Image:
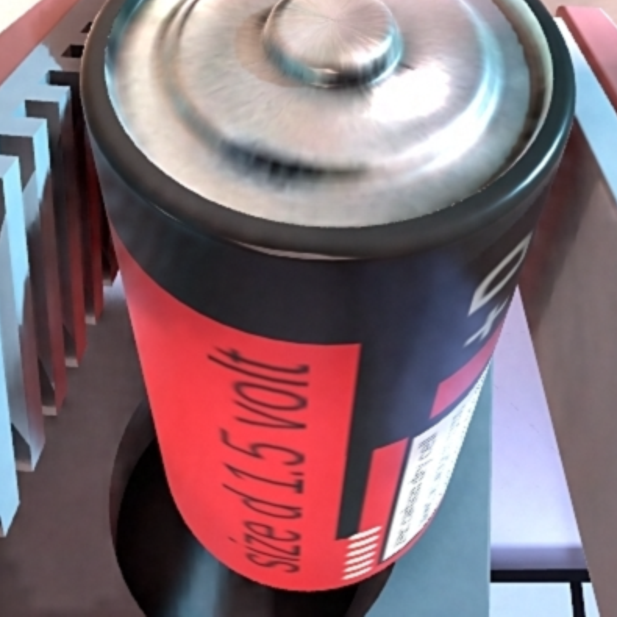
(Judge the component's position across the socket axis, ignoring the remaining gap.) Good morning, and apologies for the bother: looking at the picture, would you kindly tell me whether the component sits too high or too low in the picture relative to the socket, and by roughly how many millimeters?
Too high, by 5 mm

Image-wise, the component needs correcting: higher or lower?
Lower

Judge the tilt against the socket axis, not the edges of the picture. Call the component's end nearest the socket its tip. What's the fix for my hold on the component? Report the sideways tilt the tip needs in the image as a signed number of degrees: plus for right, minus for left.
-7°

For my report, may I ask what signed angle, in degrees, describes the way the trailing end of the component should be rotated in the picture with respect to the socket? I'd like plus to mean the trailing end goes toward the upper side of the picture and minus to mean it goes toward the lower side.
-8°

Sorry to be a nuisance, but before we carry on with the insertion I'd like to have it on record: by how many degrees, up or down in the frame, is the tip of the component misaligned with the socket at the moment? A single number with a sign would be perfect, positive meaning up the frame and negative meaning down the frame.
-8°

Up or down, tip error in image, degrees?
Down 8°

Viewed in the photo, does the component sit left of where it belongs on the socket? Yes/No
No

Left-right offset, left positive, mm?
-4 mm

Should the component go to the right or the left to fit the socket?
It should go to the left.
